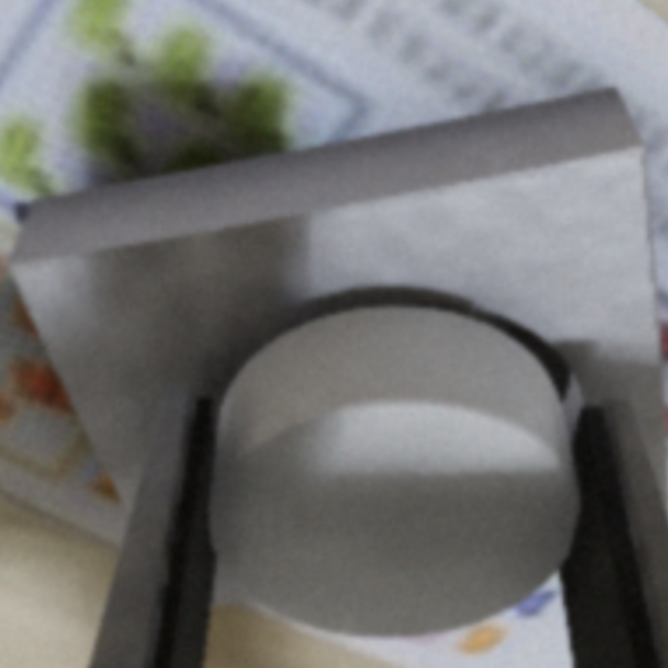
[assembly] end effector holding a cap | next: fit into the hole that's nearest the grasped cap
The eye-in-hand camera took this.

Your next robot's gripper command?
Move the cap 4 mm to the right and 5 mm away from the viewer. Then push it straight in.
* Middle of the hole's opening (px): [413, 435]
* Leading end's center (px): [391, 439]
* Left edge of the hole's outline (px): [242, 446]
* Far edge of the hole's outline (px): [421, 542]
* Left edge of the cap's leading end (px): [220, 448]
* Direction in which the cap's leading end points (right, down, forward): [-0.02, -0.44, 0.90]
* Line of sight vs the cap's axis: 45°
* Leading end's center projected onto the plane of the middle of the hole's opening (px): [389, 415]
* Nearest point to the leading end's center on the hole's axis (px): [415, 460]
